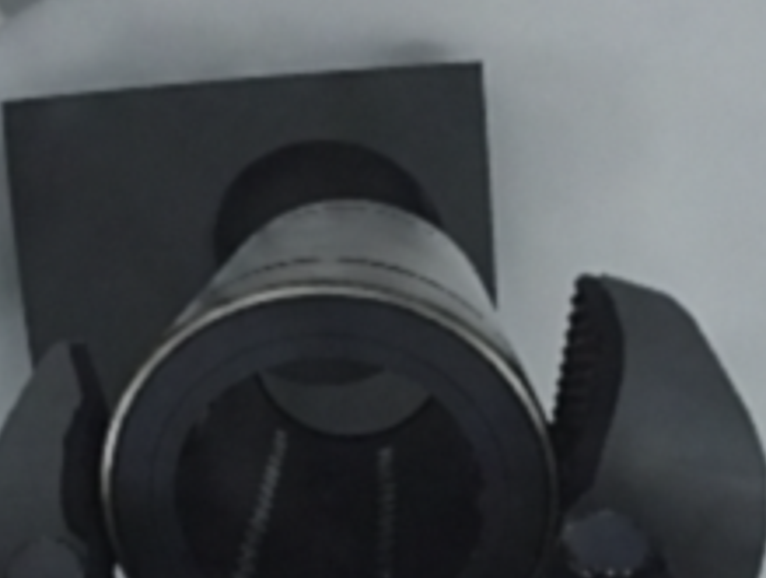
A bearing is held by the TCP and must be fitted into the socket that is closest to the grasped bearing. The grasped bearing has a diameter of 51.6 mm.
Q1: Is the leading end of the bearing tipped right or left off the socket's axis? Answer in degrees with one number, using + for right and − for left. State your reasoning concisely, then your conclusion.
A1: Leading end at [349, 342]
50 mm back along its center line: [335, 445]
If it were straight, that would be at [364, 440]
The difference has a component of 28.4 px left
At about 7.79 px/mm, that's 28.4 / 7.79 = 3.6 mm
Its rear end leans asin(3.6 / 50) = 4° that way, so its leading end points right
So: 4
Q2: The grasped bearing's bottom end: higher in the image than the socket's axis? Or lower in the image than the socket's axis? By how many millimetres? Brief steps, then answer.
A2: Leading end at [349, 342], socket at [324, 265]
Gap along the axis ≈ 46.9 mm
Pushed straight in, it lands at [341, 290]
Its miss has a component of 25.2 px down in the image
Scale that way ≈ 4.33 px/mm
Offset = 25.2 / 4.33 = 5.8 mm
So: lower, 5.8 mm
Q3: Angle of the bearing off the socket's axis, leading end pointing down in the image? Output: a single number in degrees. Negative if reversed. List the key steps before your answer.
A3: Leading end at [349, 342]
50 mm back along its center line: [335, 445]
If it were straight, that would be at [364, 440]
The difference has a component of 4.8 px down in the image
At about 7.23 px/mm, that's 4.8 / 7.23 = 0.7 mm
Its rear end leans asin(0.7 / 50) = 1° that way, so its leading end points up in the image
So: -1
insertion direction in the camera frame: [-0.07, -0.10, 0.99]
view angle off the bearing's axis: 16°
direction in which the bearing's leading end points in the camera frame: [0.00, -0.12, 0.99]
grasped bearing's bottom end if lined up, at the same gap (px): [327, 311]
